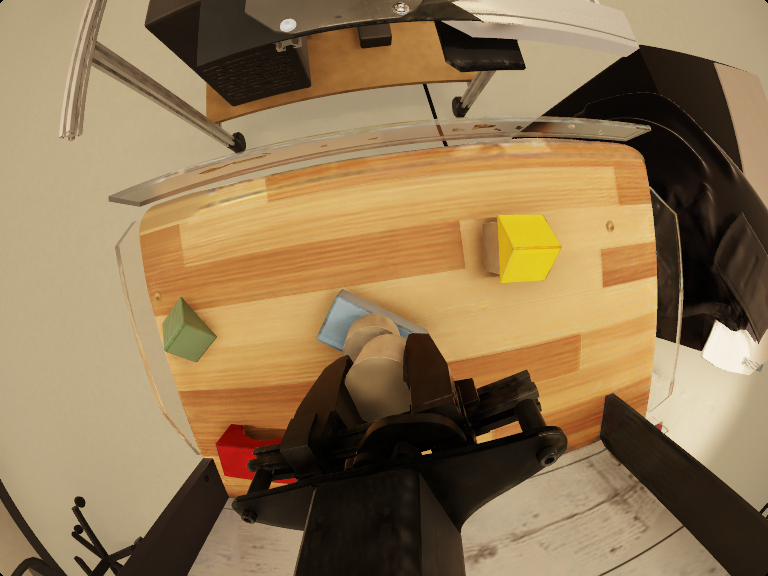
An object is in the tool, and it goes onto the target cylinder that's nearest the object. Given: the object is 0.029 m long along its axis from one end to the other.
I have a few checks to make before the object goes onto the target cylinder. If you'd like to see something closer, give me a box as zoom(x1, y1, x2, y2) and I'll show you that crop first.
zoom(300, 290, 490, 480)
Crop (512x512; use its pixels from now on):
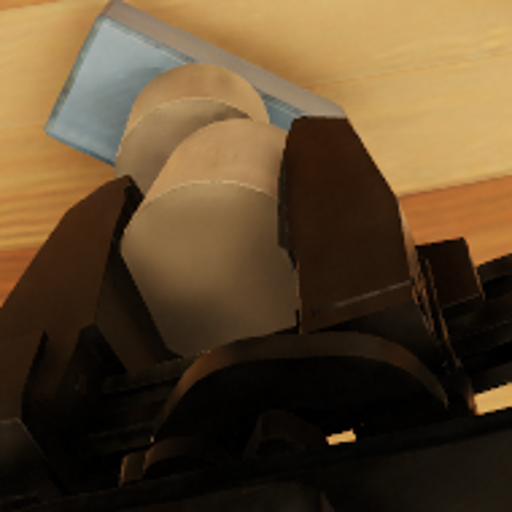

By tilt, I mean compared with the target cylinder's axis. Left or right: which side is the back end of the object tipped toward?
Left

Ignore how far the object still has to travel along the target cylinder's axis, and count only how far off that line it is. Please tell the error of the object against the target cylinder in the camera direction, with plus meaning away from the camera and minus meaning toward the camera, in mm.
+2.1 mm

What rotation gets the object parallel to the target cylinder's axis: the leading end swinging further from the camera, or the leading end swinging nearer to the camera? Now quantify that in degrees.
1° further
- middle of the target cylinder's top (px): (197,179)
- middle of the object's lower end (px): (244,200)
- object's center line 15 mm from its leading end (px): (232,236)
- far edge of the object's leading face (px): (247,276)
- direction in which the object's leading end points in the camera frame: [0.14, -0.14, 0.98]
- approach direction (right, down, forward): [-0.02, -0.13, 0.99]
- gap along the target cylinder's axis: 5.6 mm
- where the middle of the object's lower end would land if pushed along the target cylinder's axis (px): (243,188)
